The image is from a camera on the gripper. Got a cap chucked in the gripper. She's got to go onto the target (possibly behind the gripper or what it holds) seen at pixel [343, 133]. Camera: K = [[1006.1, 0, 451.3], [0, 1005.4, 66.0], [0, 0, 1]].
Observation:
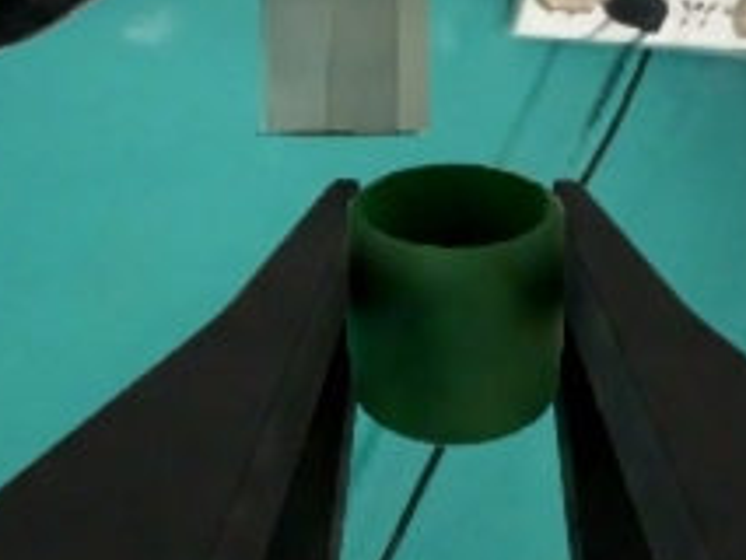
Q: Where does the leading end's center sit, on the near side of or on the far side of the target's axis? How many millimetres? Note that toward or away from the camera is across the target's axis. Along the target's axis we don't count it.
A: Can't tell exactly from this view: somewhere between 17.0 mm to the near side and 3.0 mm to the far side. I'd look again from closer, or from another side.

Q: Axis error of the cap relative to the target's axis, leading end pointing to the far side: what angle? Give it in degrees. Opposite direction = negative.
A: -25

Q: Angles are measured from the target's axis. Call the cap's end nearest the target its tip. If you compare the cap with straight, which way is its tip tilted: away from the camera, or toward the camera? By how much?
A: Toward the camera, 25 degrees
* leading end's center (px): (455, 202)
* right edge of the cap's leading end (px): (565, 199)
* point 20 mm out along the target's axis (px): (342, 330)
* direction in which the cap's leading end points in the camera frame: [0.00, -0.95, -0.31]
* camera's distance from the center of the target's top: 10.6 cm
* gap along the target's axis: 7.2 mm
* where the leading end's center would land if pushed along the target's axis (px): (454, 132)
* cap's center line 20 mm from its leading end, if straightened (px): (457, 403)
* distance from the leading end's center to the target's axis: 11.6 mm
